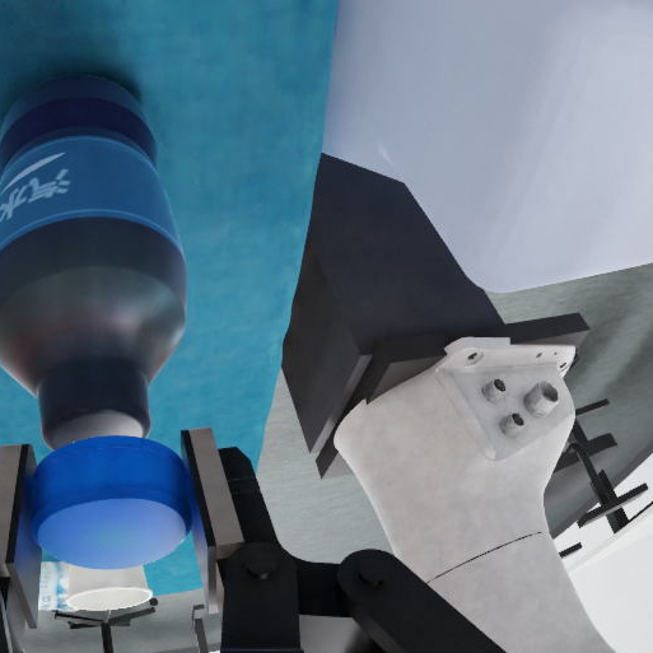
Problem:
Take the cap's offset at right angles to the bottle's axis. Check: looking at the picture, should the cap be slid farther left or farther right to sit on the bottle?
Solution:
Farther left
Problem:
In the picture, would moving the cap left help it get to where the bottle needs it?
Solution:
Yes
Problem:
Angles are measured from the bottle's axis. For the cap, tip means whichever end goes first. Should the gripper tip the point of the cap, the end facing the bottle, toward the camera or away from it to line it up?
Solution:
Toward the camera
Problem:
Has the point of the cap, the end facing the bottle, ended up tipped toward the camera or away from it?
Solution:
Away from it
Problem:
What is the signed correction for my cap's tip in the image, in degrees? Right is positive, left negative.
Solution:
-2.0°
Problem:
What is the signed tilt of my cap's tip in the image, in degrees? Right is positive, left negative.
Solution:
2.0°
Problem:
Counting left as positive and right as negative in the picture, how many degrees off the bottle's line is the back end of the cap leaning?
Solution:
2.0°
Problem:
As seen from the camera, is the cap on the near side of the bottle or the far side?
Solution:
near
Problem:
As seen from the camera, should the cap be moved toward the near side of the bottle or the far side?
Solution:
far
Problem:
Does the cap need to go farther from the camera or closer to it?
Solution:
Farther from the camera, by 8.5 mm.
